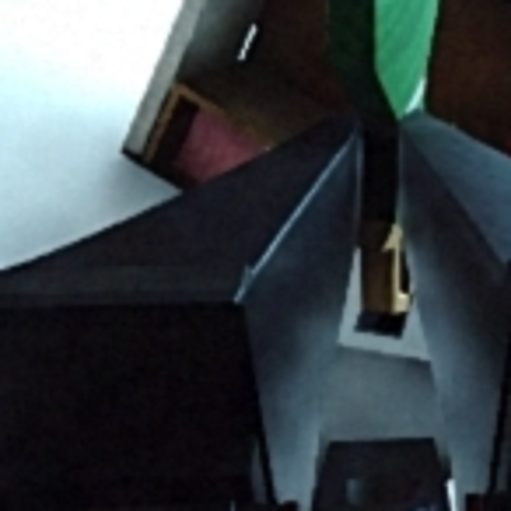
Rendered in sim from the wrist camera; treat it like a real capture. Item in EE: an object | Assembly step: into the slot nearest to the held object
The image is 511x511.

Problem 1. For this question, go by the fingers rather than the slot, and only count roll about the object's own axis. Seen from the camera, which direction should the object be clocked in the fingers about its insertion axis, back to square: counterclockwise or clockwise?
counterclockwise

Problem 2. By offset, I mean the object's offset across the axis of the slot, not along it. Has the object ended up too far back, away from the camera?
No
